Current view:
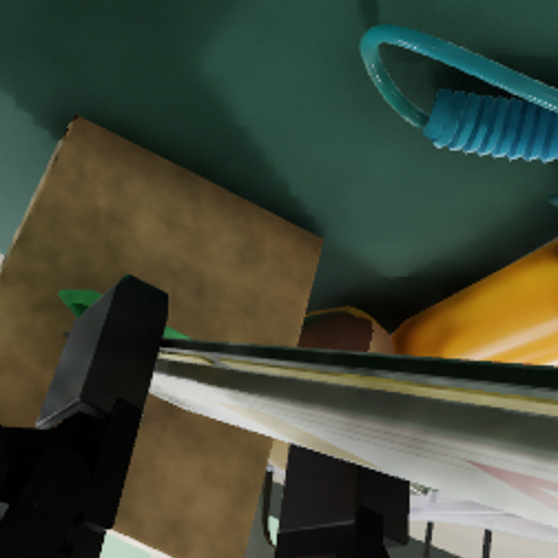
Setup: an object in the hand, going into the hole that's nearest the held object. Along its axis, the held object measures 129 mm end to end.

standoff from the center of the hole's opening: 2.5 mm
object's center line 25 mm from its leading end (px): (167, 373)
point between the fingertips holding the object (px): (238, 354)
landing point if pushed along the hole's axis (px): (123, 366)
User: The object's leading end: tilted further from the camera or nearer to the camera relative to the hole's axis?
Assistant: further
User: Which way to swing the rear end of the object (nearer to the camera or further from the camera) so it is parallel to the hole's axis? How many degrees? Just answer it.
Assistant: further, 6°
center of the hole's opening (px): (130, 326)
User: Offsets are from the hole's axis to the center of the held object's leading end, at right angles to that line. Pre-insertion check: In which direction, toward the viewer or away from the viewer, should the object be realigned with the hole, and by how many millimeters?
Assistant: Away from the viewer, 5.0 mm
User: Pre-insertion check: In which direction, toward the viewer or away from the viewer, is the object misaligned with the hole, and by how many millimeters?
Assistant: Toward the viewer, 5.0 mm
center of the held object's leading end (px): (127, 365)
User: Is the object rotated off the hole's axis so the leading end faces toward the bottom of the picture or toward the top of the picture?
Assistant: up
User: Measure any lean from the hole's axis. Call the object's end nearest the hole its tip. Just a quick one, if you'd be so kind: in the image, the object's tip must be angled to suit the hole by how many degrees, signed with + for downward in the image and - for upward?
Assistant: +8°
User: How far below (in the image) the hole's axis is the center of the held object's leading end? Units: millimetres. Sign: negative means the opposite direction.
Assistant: 7.0
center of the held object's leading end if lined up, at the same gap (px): (133, 324)
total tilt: 10°
